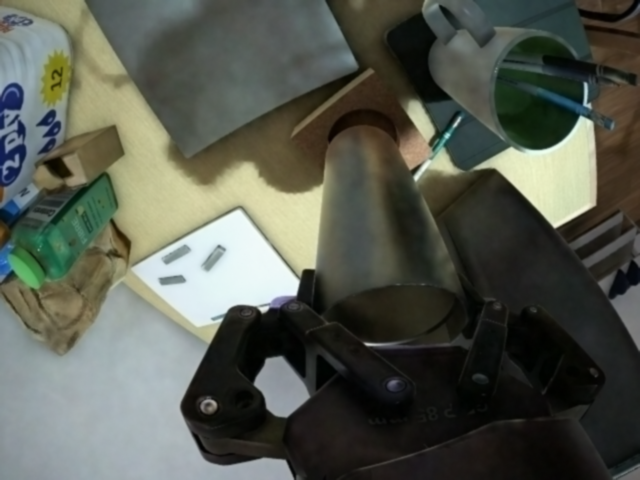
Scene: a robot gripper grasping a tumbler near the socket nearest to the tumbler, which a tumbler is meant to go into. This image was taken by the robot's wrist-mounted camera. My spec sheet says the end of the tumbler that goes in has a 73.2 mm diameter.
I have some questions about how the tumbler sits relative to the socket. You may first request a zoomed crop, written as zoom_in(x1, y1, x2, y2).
zoom_in(170, 10, 560, 400)
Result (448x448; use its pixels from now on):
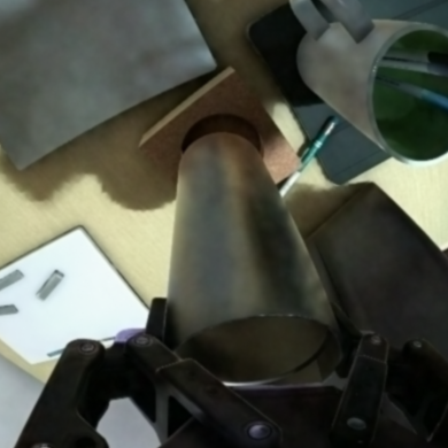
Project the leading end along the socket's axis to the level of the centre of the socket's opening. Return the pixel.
(219, 161)
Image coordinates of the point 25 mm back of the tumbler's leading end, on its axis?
(223, 184)
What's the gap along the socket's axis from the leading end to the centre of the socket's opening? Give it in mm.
Can't tell exactly at this size: about 10 to 41 mm. A closer look would help.
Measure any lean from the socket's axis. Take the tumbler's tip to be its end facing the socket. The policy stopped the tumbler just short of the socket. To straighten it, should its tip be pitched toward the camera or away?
Its tip should be pitched away from the camera.
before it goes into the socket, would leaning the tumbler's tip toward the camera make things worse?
yes
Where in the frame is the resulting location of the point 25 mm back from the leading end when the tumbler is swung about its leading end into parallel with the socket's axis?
(223, 184)
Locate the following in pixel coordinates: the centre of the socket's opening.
(223, 153)
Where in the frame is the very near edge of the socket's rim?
(214, 114)
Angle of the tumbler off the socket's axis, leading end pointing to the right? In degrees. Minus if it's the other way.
0
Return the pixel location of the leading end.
(221, 171)
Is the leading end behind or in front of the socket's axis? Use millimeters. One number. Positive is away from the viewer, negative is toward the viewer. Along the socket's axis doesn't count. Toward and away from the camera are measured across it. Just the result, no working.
+7
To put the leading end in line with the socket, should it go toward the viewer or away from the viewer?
Toward
